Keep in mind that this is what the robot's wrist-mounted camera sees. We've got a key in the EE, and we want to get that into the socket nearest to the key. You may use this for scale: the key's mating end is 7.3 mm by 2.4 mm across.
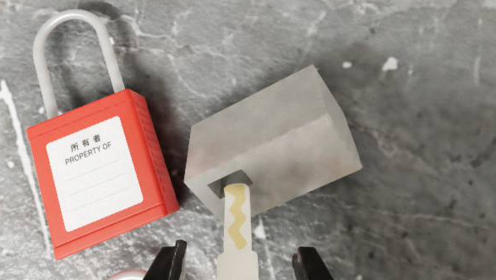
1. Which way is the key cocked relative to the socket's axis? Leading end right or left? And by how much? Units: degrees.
Right, 0.1 deg
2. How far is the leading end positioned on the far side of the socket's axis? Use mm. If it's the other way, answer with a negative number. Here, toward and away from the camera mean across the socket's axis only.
-0.7
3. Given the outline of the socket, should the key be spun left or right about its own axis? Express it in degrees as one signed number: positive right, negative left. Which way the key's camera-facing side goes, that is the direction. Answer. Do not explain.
-26.7
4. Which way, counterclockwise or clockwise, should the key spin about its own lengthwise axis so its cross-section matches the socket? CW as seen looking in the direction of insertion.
Counterclockwise
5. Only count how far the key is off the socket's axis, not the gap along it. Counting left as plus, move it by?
1.8 mm
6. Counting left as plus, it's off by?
-1.8 mm
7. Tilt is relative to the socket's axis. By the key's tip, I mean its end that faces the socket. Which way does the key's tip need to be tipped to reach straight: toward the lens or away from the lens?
Toward the lens, by 1.7°.
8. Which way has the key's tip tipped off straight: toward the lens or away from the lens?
Away from the lens, by 1.7°.
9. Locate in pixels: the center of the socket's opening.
(230, 184)
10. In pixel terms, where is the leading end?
(236, 186)
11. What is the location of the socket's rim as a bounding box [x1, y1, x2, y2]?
[206, 168, 254, 199]
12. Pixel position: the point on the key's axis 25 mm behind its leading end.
(236, 264)
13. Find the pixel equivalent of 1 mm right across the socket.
3.4
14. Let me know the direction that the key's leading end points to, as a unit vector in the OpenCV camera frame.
[-0.02, -0.44, 0.90]
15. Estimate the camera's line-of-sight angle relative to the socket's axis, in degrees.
46.4 deg
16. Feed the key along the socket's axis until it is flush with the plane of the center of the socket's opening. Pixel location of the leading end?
(236, 182)
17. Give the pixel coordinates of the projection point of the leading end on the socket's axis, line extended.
(230, 187)
